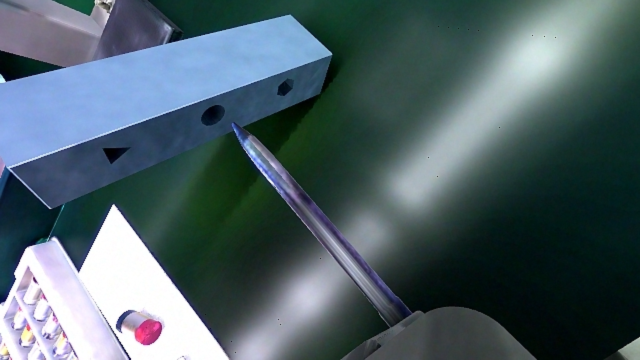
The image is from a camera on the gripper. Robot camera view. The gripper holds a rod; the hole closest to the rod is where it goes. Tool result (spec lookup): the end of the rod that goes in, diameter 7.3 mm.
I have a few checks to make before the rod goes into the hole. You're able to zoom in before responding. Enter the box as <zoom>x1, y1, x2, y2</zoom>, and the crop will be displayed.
<zoom>180, 70, 280, 170</zoom>
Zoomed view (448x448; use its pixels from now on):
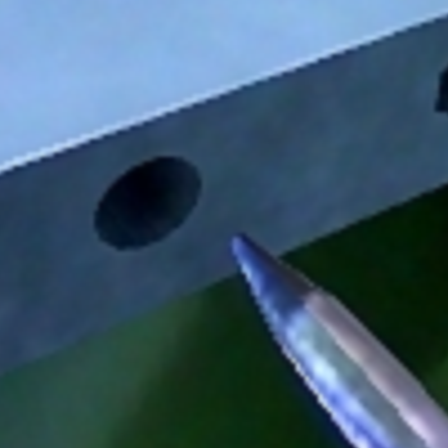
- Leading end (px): (238, 241)
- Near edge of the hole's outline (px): (122, 174)
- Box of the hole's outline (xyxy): [93, 157, 202, 249]
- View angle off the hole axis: 53 degrees
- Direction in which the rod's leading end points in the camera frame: [-0.64, -0.71, 0.29]
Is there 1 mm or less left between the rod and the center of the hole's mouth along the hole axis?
No
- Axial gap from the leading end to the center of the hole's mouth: 9 mm
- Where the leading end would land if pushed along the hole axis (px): (190, 183)
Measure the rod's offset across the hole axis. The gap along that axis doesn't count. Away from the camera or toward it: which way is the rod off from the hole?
away
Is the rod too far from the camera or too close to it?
Too far from the camera, by 1 mm.
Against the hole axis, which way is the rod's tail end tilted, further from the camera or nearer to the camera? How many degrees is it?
Nearer, 1 degree
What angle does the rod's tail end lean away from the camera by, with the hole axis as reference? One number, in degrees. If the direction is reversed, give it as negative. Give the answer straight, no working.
-1
